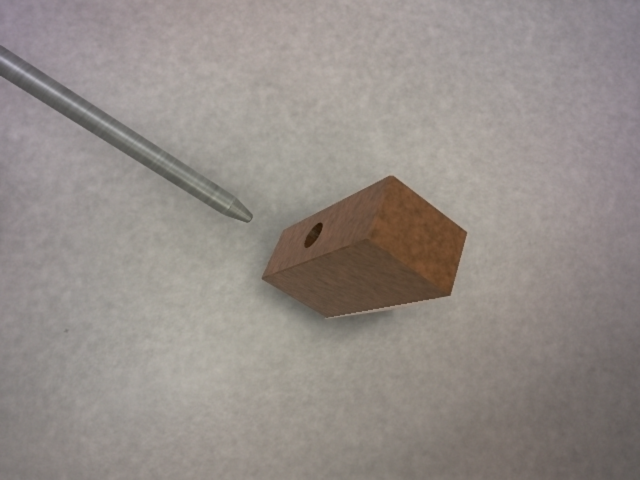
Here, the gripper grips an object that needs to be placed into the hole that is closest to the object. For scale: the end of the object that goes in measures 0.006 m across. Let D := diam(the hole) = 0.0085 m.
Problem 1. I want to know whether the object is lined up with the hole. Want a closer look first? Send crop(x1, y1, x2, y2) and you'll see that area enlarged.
crop(150, 130, 360, 340)
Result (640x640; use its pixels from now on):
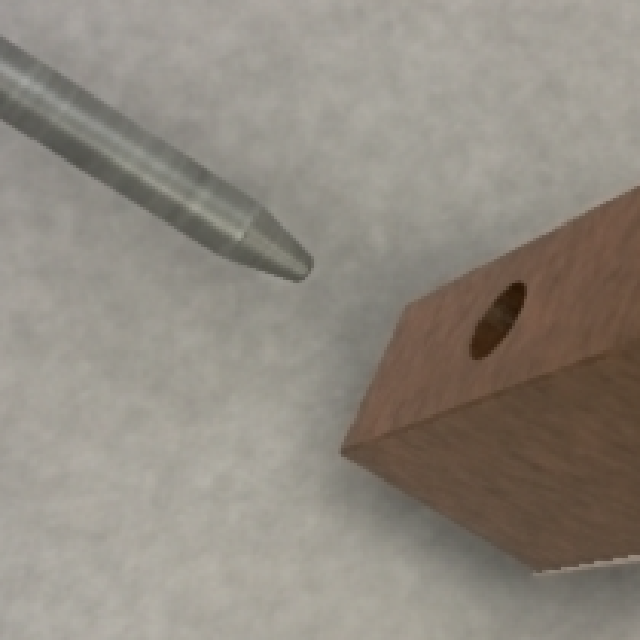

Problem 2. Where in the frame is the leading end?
[306, 271]

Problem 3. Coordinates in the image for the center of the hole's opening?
[497, 320]

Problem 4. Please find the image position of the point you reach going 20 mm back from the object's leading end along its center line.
[114, 149]

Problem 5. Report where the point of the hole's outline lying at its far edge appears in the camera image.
[484, 312]

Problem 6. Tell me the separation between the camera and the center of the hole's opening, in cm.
14.6 cm

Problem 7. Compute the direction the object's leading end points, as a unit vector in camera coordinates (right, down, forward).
[0.78, 0.51, 0.36]

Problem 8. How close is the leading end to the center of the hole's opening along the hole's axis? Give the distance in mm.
17.1 mm

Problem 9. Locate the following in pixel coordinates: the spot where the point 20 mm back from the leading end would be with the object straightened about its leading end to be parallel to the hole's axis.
[114, 149]

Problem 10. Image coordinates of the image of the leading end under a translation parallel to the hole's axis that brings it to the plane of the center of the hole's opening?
[456, 367]

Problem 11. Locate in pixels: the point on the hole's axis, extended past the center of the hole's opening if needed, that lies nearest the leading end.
[347, 221]

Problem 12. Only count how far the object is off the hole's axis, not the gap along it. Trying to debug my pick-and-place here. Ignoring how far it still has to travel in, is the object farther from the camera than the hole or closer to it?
Farther

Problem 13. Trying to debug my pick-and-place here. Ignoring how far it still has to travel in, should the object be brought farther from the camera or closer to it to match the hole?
Closer

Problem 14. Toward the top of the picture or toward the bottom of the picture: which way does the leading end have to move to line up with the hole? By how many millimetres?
5.8 mm up

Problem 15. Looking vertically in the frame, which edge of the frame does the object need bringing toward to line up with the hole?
The top edge
